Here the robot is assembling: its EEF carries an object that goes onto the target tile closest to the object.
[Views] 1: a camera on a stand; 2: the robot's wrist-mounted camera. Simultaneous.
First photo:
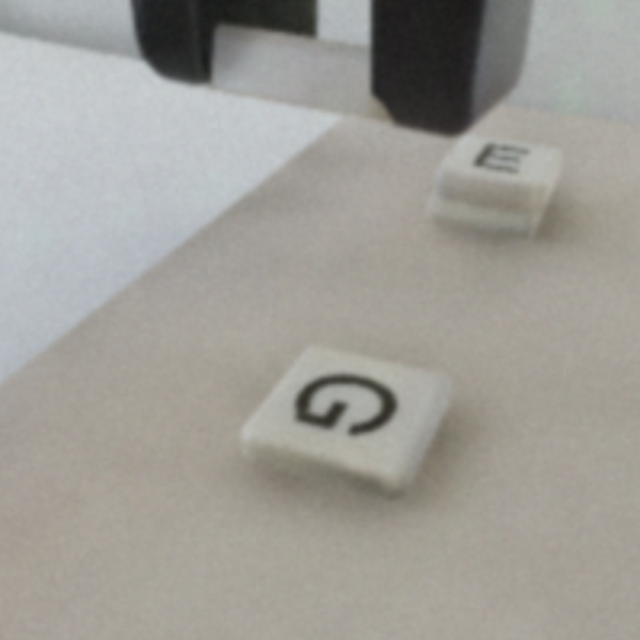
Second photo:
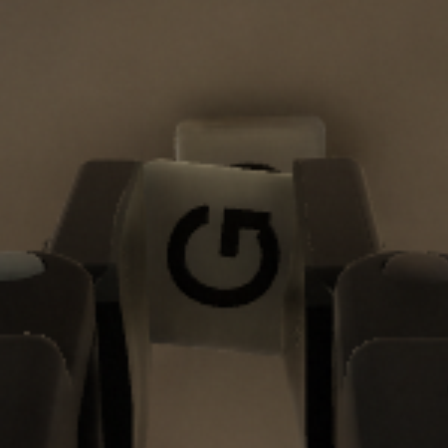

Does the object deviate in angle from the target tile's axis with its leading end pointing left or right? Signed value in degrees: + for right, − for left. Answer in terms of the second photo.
0.0
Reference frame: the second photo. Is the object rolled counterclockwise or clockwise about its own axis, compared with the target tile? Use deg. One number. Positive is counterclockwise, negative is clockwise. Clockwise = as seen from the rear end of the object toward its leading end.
-8.4
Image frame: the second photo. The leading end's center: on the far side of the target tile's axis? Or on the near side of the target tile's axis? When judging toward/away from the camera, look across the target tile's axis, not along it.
near side
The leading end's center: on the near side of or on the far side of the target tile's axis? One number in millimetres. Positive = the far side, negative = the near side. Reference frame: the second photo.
-5
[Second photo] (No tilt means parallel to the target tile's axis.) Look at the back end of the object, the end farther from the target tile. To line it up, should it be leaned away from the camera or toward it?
Away
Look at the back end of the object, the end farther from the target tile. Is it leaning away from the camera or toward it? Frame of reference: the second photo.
Toward it
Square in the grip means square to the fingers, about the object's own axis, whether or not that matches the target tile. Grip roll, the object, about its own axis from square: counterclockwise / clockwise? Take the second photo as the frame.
clockwise
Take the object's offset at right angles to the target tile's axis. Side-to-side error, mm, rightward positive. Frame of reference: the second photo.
-3 mm
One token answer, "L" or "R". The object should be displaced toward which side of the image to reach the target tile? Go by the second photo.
R
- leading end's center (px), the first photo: (339,112)
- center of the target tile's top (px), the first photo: (350,401)
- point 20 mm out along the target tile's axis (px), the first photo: (346,238)
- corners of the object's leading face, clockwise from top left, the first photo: (185,85), (308,105), (471,136), (382,123)
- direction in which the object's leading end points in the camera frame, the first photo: [-0.17, 0.90, 0.41]
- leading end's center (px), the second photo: (224,257)
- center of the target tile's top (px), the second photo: (251,198)
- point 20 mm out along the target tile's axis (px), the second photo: (249,260)
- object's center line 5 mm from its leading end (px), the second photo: (223,261)
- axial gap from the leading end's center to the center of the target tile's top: 30 mm
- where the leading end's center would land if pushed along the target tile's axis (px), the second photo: (231,163)
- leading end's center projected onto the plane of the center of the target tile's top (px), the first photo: (347,373)
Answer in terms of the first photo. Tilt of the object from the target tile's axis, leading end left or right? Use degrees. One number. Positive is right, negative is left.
-8.9
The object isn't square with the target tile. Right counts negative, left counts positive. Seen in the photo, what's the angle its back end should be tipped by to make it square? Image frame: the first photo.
8.9°
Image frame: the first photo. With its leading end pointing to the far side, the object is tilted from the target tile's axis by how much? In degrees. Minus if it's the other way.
-16.7
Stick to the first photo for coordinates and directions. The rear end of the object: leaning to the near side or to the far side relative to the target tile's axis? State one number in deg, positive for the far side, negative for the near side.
16.7
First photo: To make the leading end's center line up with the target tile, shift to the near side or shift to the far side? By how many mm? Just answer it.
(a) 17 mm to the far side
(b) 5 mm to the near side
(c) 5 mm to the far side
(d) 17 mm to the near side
b
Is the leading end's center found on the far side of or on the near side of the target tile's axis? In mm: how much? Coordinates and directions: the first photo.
5 mm to the far side
